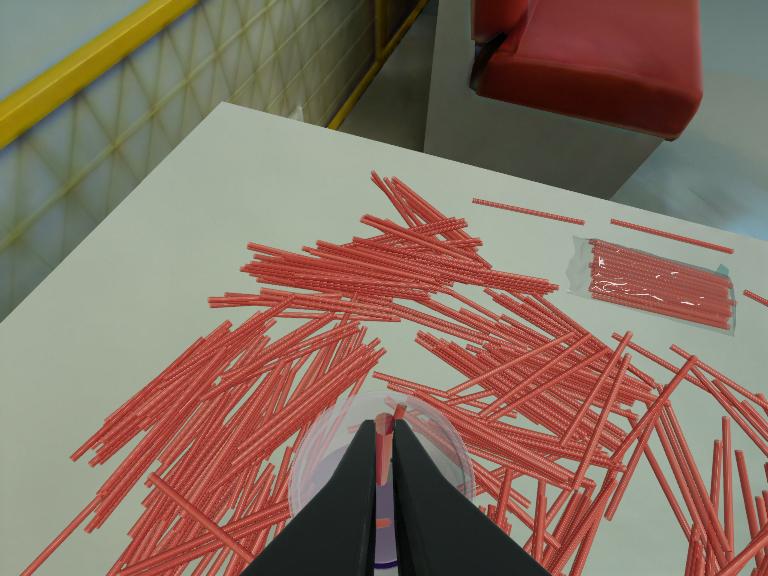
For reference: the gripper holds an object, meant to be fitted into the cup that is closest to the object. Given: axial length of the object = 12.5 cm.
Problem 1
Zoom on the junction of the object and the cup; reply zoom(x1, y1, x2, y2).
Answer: zoom(210, 216, 570, 576)
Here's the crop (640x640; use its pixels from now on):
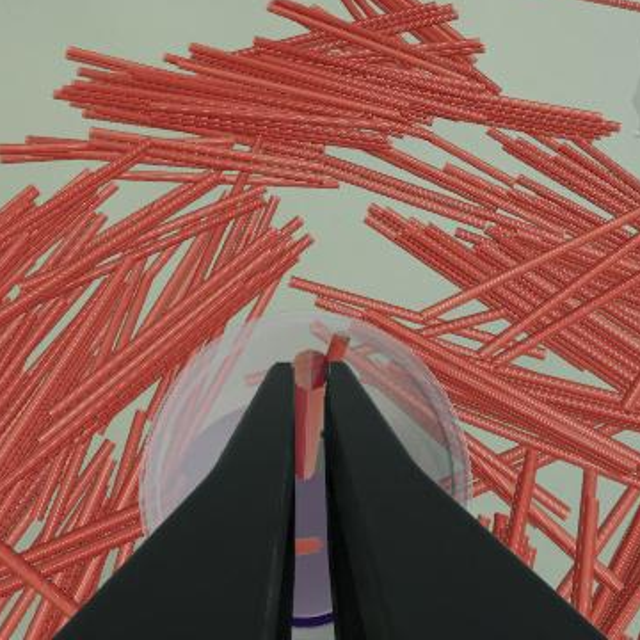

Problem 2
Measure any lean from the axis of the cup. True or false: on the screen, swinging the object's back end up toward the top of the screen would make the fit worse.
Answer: False

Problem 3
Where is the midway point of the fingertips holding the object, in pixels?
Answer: (309,394)

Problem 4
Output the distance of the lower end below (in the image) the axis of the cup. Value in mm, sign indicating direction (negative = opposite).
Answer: 0.2

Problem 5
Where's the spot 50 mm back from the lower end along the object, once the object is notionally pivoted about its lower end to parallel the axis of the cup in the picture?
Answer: (305,430)

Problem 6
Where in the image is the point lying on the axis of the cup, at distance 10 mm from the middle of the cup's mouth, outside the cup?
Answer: (306,462)

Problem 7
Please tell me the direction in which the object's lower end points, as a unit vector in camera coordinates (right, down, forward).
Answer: [-0.01, 0.50, 0.87]

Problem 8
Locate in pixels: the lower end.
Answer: (304,469)

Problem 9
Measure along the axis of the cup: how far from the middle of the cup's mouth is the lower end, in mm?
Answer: Unclear from nearly end-on: about 0 to 17 mm. A look from the side would help.

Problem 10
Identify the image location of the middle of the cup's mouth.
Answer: (306,469)
